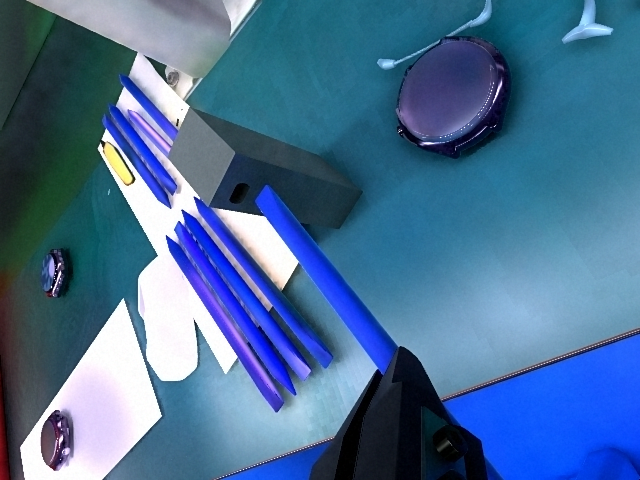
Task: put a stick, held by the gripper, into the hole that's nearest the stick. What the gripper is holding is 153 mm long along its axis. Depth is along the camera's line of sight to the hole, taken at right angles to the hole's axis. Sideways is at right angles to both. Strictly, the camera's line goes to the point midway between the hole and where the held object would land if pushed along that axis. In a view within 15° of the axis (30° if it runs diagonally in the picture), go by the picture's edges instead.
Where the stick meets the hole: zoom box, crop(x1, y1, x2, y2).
crop(210, 140, 330, 260)
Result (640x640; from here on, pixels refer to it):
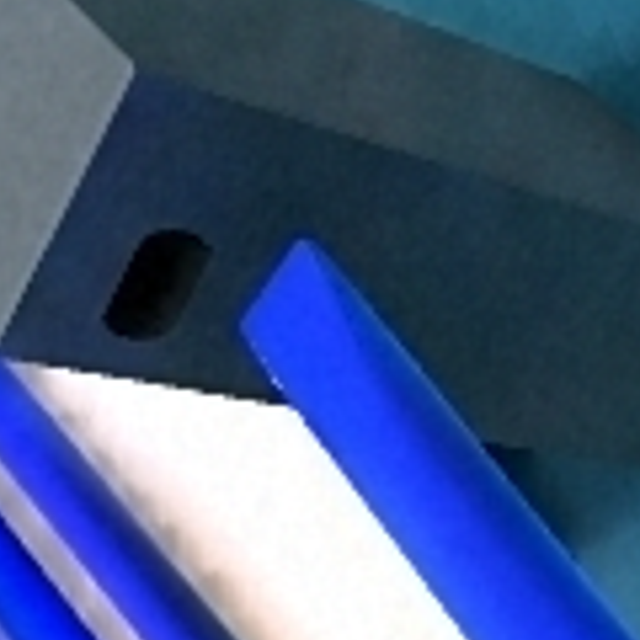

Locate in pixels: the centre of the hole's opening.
(157, 285)

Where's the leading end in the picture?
(273, 281)

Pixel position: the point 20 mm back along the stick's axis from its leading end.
(423, 476)

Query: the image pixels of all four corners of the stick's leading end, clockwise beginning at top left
(299, 232), (312, 236), (247, 328), (234, 325)

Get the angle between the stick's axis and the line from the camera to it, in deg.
52

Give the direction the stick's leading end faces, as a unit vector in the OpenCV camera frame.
[-0.55, -0.68, 0.48]

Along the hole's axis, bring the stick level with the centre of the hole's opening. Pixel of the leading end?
(219, 226)

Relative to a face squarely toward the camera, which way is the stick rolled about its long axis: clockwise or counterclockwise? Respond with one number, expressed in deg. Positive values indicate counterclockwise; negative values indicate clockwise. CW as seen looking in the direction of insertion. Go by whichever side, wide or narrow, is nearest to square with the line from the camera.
27

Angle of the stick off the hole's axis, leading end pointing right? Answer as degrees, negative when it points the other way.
5

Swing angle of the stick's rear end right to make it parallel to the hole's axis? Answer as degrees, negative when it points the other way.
5

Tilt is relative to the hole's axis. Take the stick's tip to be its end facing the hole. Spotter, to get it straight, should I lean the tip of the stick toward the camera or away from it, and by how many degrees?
Away from the camera, 5°
